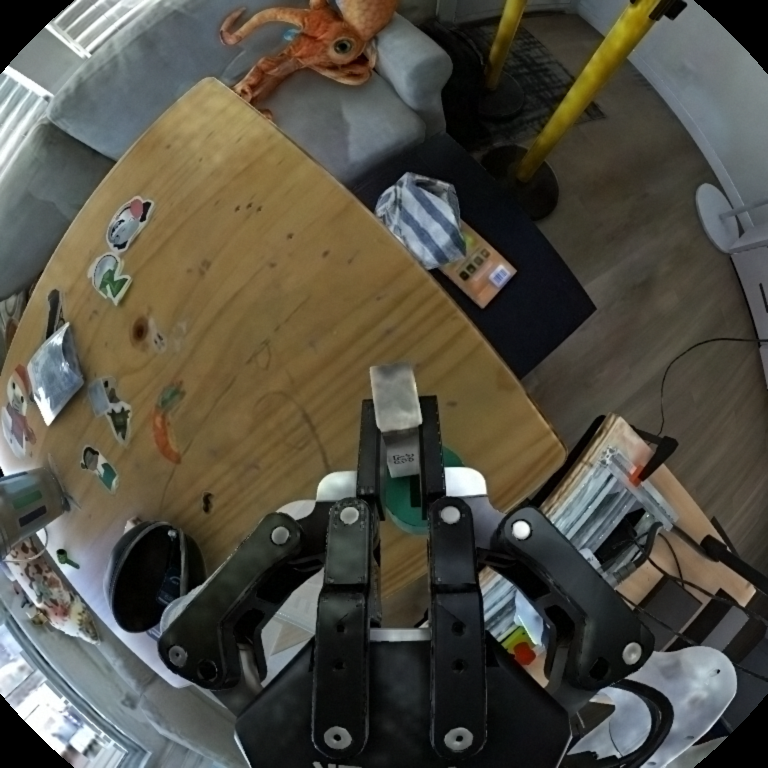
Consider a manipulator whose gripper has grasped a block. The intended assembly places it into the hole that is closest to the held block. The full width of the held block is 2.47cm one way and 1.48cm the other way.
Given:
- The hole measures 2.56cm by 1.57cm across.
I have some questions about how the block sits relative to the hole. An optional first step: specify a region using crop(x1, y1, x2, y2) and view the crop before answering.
crop(260, 330, 480, 550)
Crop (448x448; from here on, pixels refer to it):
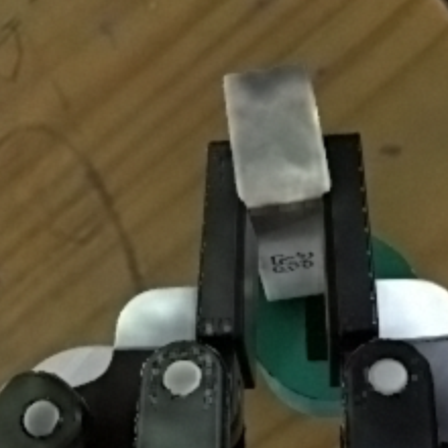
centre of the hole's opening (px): [335, 311]
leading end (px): [289, 252]
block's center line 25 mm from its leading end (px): [285, 224]
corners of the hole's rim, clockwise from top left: [303, 265], [362, 262], [369, 358], [306, 361]
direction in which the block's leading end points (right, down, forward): [0.08, 0.45, 0.89]
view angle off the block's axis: 15.1 degrees
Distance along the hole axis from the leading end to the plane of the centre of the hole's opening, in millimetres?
Unclear from nearly end-on: probably 0 to 6 mm. A look from the side would help.
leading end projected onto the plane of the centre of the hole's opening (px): [289, 254]
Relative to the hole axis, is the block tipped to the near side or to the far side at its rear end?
near side
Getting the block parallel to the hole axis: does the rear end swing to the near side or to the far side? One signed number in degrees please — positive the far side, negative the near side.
3.3
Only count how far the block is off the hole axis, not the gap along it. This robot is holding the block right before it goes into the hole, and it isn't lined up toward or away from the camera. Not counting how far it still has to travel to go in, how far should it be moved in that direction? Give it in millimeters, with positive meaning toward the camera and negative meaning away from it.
+15.5 mm
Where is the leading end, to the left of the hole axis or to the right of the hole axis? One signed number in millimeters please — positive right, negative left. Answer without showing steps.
-12.3
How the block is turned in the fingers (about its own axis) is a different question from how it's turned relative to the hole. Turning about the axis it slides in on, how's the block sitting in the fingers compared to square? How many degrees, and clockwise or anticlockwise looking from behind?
7.1 degrees anticlockwise
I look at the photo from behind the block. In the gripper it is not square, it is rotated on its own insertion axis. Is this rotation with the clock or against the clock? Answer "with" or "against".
against
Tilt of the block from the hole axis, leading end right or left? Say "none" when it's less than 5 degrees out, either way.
none
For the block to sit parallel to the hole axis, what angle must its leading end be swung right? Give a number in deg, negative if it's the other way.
-0.1
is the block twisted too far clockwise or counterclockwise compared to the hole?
counterclockwise
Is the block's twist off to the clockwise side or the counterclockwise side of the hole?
counterclockwise
